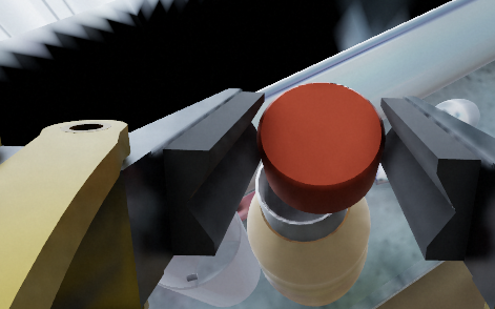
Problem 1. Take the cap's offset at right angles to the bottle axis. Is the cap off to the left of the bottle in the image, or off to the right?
It's off to the right.
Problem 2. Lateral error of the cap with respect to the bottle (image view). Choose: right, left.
Right
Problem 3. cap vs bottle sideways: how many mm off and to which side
7.4 mm, right
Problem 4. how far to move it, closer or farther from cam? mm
closer, 1.7 mm
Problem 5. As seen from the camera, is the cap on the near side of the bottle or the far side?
far
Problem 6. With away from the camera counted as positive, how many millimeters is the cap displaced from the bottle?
1.7 mm
